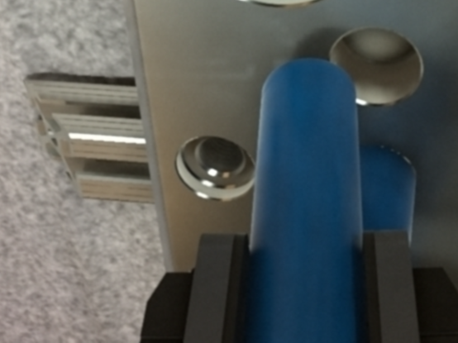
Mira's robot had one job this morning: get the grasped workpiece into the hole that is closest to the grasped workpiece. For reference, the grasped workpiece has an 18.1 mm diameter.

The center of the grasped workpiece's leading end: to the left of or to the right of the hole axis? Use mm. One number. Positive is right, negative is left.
-11.5
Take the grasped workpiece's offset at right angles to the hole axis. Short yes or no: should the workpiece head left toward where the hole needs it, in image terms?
No
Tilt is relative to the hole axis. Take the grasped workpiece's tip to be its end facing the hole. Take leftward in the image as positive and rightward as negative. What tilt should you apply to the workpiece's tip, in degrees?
-9.8°
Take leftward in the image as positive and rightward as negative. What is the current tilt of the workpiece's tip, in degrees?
9.8°
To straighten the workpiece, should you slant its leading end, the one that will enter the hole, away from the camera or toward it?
away
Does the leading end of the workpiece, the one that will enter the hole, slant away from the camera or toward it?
toward
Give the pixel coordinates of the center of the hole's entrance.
x=374, y=67
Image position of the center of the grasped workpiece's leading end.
x=309, y=92
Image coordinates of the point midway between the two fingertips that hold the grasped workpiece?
x=306, y=304
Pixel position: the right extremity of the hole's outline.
x=419, y=77
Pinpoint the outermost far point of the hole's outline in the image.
x=365, y=103
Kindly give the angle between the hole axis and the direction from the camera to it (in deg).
34.4
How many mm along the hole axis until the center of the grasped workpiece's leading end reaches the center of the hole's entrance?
10.5 mm
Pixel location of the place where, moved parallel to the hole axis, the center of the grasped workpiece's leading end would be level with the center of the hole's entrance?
x=317, y=62
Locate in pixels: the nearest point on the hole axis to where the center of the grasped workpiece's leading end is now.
x=369, y=97
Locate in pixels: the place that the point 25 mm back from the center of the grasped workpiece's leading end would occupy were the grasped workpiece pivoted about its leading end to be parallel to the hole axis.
x=284, y=177
